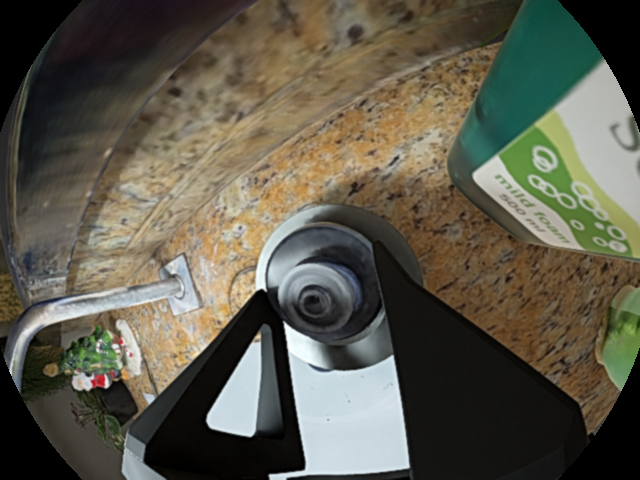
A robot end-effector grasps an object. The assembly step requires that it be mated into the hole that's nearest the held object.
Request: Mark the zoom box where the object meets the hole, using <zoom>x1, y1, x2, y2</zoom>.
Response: <zoom>220, 140, 470, 390</zoom>
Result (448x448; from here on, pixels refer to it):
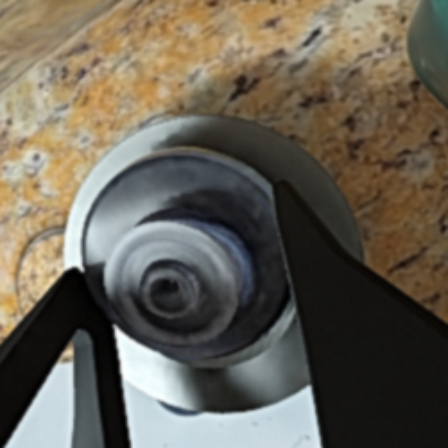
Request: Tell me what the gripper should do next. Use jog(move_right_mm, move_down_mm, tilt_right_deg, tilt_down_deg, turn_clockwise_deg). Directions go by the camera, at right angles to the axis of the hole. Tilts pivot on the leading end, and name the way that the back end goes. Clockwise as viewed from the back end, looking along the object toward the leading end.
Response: jog(0.3, 7.1, -4, -8, 0)
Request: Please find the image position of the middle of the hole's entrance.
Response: (199, 277)
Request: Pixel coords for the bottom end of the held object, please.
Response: (188, 256)
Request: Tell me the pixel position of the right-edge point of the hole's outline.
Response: (301, 284)
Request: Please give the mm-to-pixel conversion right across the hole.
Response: 3.9
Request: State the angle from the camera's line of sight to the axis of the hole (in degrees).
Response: 22
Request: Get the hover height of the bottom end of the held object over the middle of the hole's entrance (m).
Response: 0.0079
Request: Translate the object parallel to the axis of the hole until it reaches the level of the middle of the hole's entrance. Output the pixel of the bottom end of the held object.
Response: (198, 249)
